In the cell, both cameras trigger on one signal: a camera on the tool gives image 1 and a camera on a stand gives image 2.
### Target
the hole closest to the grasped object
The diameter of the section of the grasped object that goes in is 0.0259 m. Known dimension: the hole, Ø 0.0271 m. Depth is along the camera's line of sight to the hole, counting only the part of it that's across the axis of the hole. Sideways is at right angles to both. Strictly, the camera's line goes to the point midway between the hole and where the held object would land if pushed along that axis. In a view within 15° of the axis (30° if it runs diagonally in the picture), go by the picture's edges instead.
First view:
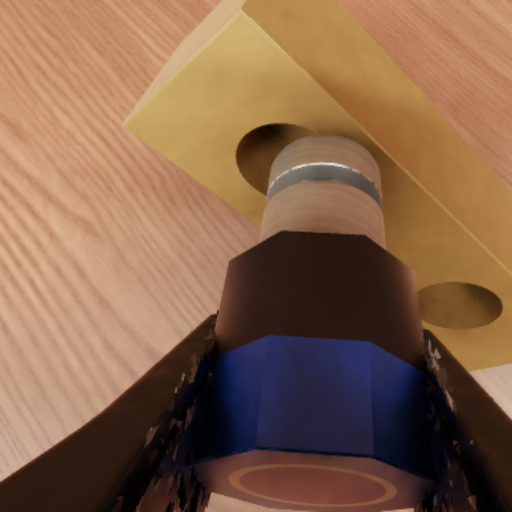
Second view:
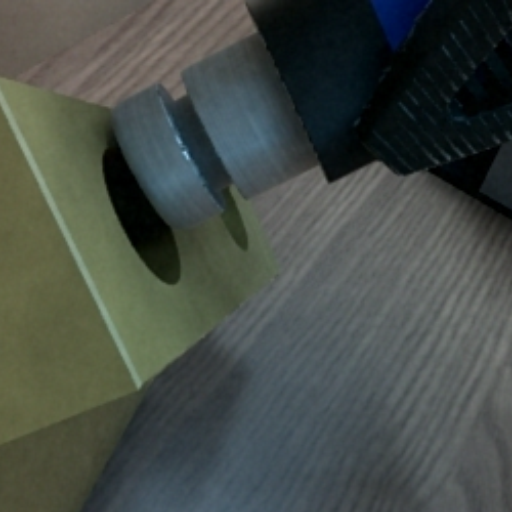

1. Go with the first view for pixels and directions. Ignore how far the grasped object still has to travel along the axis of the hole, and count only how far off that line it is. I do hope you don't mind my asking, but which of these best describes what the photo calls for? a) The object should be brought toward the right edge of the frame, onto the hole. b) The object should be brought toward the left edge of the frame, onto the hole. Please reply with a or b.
b
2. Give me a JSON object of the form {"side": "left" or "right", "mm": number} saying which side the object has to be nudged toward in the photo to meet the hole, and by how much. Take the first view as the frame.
{"side": "left", "mm": 9.0}
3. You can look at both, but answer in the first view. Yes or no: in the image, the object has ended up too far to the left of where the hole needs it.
No
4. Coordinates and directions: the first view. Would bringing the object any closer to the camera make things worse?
Yes
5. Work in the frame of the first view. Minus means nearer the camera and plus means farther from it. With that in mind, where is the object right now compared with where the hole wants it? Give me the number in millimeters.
-3.2 mm
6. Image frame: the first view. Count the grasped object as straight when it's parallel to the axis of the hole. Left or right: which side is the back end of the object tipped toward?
Right
